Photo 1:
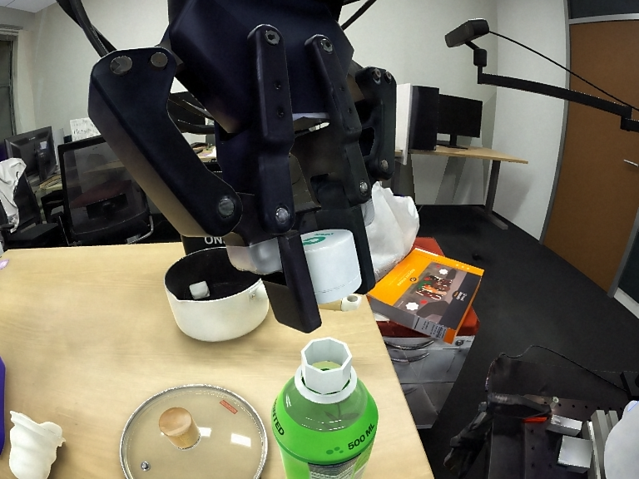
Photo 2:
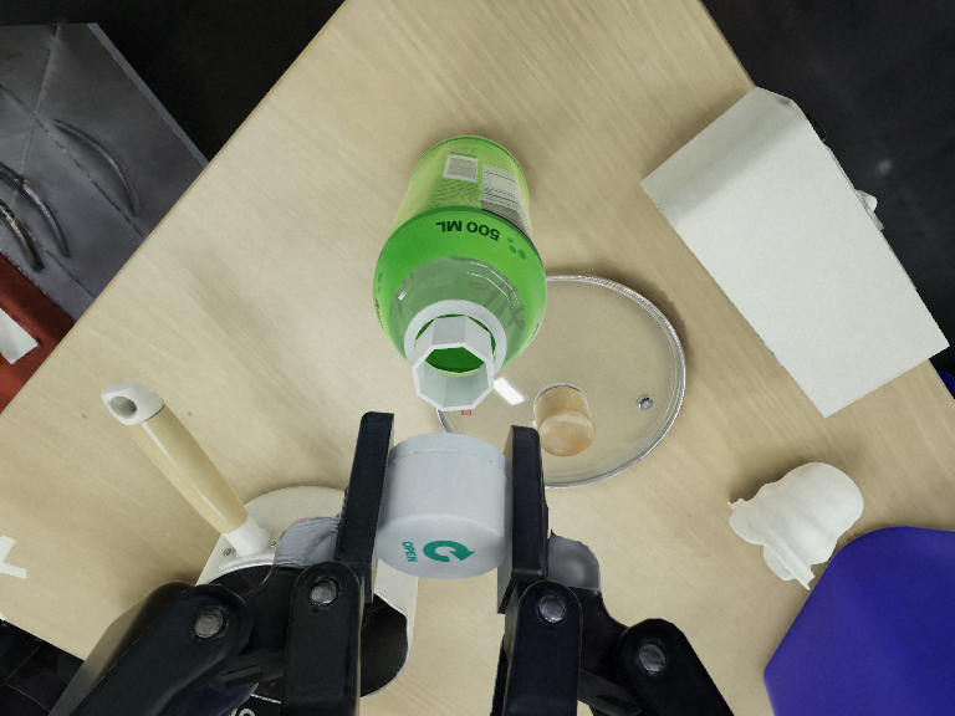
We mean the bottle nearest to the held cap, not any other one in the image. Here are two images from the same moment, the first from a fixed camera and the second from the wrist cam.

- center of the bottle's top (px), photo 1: (326, 354)
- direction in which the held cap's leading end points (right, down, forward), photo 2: [0.04, -0.72, 0.69]
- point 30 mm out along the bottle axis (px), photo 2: (447, 442)

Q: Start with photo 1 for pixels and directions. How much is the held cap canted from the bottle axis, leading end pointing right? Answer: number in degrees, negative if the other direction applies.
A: 12

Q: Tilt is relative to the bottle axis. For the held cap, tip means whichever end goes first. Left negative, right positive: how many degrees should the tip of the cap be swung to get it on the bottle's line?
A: -12°
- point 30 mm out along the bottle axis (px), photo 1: (327, 305)

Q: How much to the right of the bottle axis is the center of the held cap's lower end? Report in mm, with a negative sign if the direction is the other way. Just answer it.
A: -0.9

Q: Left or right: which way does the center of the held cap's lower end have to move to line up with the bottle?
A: right
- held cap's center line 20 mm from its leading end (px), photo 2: (440, 549)
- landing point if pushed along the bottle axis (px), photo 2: (454, 380)
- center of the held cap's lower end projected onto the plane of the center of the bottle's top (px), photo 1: (324, 353)
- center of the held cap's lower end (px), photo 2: (447, 469)

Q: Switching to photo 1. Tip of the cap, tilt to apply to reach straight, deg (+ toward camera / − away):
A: -11°
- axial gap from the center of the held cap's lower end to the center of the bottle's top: 39.1 mm
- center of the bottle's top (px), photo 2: (453, 378)
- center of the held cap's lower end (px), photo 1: (325, 287)
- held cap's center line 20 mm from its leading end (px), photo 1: (315, 240)
